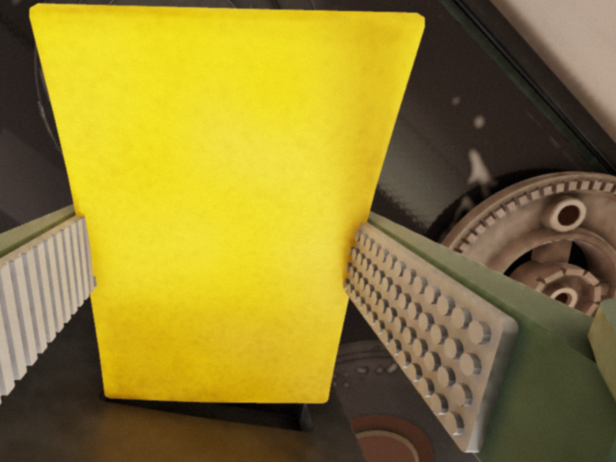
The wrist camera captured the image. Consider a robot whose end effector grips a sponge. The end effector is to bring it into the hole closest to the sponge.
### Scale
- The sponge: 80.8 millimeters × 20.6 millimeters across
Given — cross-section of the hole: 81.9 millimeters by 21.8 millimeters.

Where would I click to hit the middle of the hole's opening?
x=208, y=398
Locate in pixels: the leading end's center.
x=216, y=382
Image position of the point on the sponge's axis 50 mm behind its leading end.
x=219, y=271
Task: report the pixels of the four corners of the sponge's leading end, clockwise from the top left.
x=117, y=360, x=316, y=364, x=328, y=407, x=103, y=401
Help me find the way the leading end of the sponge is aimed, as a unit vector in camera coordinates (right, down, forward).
[-0.02, 0.86, 0.50]
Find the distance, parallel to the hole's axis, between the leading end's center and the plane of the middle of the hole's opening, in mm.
10.0 mm
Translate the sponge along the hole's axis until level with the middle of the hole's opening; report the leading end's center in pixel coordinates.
x=212, y=403
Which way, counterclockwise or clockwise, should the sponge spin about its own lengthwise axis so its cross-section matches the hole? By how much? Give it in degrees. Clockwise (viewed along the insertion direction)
Clockwise, 1°
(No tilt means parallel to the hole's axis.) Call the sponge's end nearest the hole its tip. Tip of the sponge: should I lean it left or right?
Left.
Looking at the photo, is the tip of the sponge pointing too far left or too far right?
It's pointing too far right.
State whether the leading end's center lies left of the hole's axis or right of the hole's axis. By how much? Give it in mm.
Right, 1.8 mm
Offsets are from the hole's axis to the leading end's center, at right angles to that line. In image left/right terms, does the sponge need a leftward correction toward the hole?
Yes
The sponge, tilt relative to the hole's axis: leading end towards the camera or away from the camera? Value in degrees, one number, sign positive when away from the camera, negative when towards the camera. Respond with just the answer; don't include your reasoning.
13
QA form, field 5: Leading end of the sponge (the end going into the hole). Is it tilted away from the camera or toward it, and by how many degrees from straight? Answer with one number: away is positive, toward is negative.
13°
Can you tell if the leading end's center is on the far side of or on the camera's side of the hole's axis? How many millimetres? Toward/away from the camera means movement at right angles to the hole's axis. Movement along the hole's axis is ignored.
Camera's side, 2.6 mm
